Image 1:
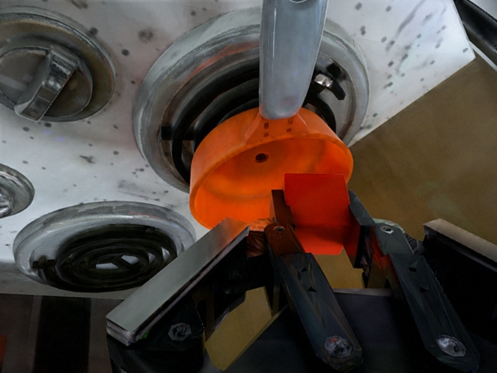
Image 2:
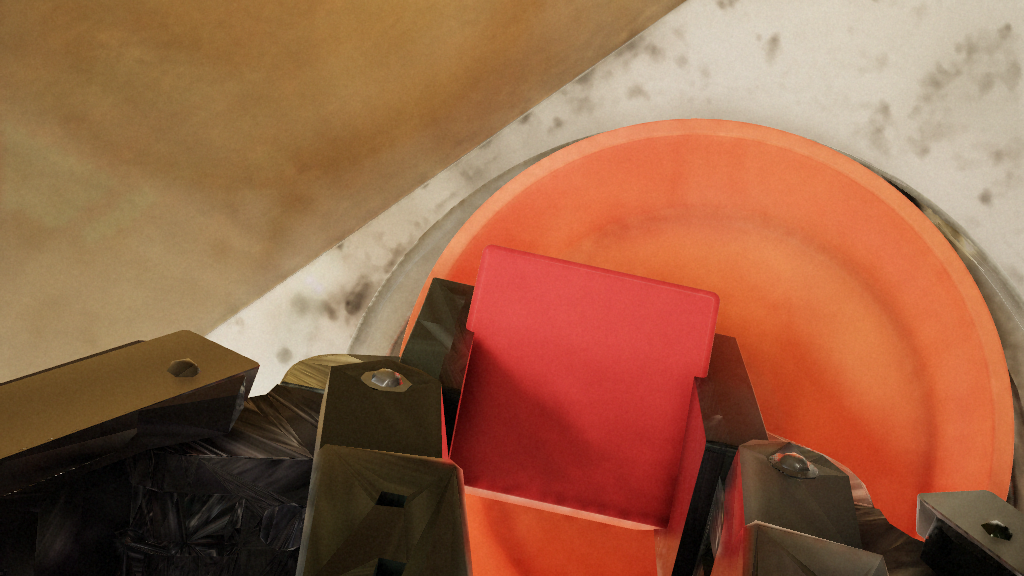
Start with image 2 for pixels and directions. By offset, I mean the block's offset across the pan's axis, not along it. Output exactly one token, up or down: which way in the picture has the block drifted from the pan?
down
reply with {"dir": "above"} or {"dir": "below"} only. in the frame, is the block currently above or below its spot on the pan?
{"dir": "below"}
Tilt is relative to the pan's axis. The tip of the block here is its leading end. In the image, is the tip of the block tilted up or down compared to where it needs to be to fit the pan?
up
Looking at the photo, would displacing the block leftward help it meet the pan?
No
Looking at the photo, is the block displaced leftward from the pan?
Yes
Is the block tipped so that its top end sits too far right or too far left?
right
